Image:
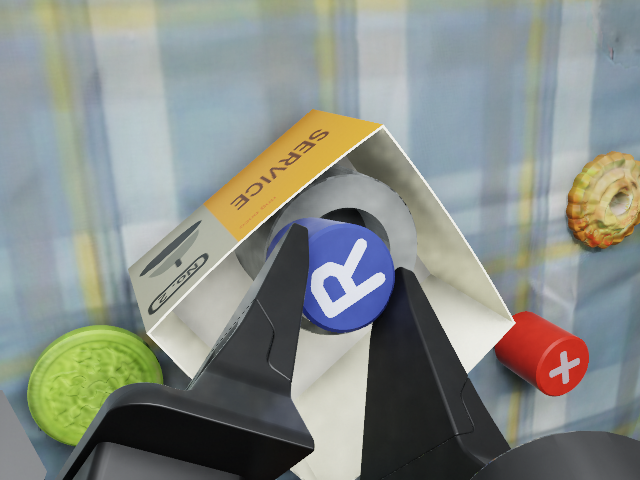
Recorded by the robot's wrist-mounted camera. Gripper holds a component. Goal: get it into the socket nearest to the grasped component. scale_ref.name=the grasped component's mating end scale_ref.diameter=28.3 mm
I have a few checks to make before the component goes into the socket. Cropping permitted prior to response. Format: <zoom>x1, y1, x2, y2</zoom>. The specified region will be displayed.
<zoom>150, 90, 430, 370</zoom>
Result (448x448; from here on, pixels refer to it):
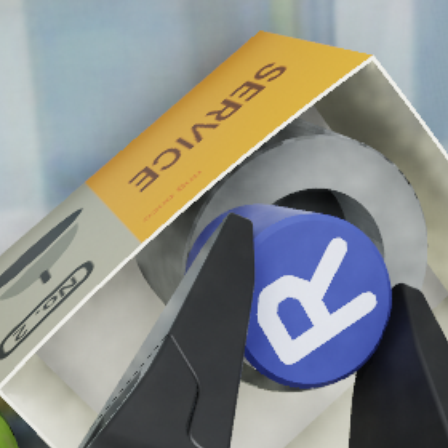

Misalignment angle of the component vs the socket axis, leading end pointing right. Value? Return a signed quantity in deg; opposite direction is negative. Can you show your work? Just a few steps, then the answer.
Leading end at (256, 279)
20 mm back along its center line: (293, 295)
If it were straight, that would be at (298, 315)
The difference has a component of 4.6 px left
At about 5.58 px/mm, that's 4.6 / 5.58 = 0.8 mm
Its tail end leans asin(0.8 / 20) = 2° that way, so its leading end points right
Answer: 2

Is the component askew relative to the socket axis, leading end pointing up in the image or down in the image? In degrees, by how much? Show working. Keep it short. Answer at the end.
Leading end at (256, 279)
20 mm back along its center line: (293, 295)
If it were straight, that would be at (298, 315)
The difference has a component of 19.8 px up in the image
At about 5.63 px/mm, that's 19.8 / 5.63 = 3.5 mm
Its tail end leans asin(3.5 / 20) = 10° that way, so its leading end points down in the image
Answer: down, 10 degrees

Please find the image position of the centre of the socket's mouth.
(311, 268)

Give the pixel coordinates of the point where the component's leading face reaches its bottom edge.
(261, 353)

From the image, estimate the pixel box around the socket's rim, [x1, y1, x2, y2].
[234, 188, 384, 346]

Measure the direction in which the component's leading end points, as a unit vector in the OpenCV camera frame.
[-0.32, -0.10, 0.94]

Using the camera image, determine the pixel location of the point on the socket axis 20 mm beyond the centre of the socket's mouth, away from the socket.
(356, 301)

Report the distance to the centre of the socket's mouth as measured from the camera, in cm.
19.5 cm

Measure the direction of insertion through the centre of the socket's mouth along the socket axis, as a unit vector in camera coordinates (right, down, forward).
[-0.37, -0.27, 0.89]

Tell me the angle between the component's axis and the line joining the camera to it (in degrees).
20 degrees

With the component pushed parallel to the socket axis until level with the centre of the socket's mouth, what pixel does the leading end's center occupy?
(246, 270)
